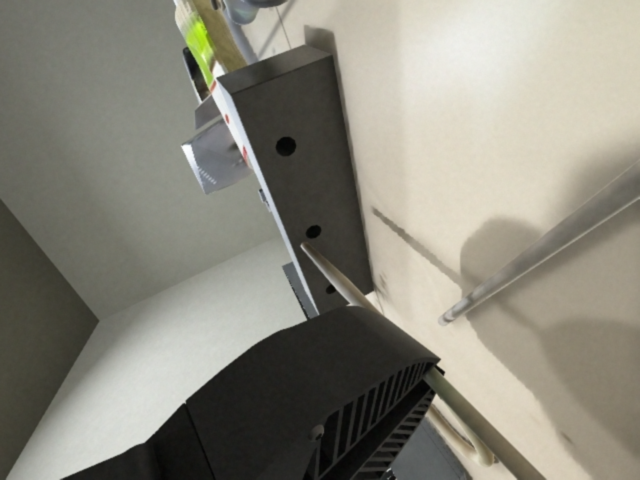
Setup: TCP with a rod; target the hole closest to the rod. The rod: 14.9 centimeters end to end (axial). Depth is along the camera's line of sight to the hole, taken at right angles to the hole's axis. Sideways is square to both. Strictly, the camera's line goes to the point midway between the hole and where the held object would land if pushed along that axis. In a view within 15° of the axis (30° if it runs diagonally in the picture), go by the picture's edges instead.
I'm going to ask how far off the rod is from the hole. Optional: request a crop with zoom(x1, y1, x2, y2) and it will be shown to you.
zoom(230, 210, 330, 310)
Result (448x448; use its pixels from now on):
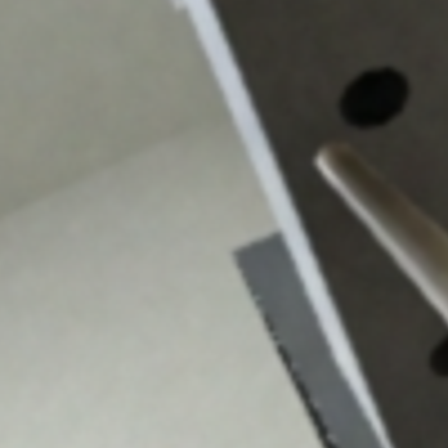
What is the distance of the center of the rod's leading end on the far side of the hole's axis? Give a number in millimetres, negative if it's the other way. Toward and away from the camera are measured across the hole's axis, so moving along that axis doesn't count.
-6
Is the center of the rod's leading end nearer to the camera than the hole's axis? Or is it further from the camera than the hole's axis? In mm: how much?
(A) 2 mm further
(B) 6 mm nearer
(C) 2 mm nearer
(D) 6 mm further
B
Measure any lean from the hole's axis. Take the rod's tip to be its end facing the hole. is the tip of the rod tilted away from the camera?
yes
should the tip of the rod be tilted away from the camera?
no
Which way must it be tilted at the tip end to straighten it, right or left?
right
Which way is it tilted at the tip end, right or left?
left
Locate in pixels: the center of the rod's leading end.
(333, 157)
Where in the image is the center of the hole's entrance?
(374, 98)
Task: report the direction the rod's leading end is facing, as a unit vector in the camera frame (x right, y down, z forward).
[-0.47, -0.44, 0.77]
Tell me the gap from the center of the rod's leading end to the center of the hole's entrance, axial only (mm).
10
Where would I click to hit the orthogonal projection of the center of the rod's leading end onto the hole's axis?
(409, 147)
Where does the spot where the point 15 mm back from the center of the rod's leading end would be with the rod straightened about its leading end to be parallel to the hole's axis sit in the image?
(386, 239)
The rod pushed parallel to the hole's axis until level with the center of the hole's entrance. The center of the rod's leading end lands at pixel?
(300, 106)
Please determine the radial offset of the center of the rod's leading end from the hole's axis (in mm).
10
